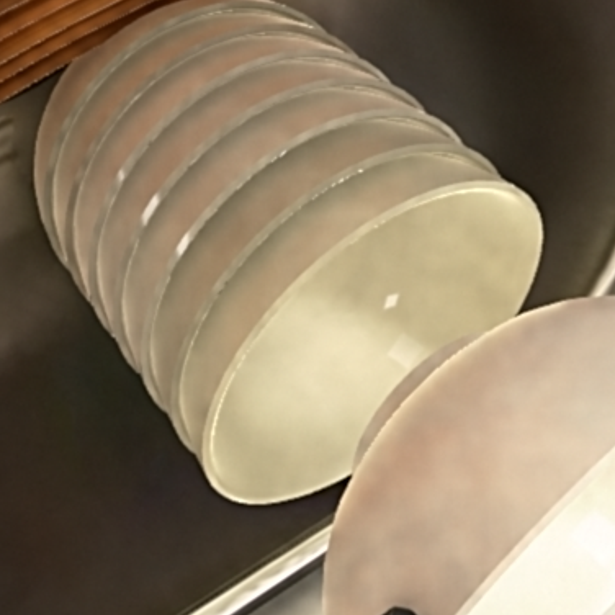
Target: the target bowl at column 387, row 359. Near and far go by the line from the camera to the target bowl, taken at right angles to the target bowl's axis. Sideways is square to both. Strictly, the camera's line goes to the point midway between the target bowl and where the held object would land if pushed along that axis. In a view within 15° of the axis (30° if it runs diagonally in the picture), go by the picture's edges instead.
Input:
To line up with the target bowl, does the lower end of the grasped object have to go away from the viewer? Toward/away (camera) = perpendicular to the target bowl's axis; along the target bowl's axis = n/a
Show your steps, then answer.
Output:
Leading end at [436, 419], target bowl at [387, 359]
Gap along the axis ≈ 30.7 mm
Pushed straight in, it lands at [355, 332]
Its miss has a component of 40.9 px toward the viewer
Scale that way ≈ 1.73 px/mm
Offset = 40.9 / 1.73 = 23.6 mm
So: yes
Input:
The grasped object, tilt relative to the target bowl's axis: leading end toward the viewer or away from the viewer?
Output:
away
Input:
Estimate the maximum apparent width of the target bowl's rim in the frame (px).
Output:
405 px
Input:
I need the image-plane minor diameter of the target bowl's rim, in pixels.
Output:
180 px
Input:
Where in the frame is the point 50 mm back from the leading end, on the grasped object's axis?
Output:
[593, 570]
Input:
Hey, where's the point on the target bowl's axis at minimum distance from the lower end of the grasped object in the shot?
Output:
[460, 438]
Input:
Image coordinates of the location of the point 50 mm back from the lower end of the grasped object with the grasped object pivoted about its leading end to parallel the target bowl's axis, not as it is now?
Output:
[583, 583]
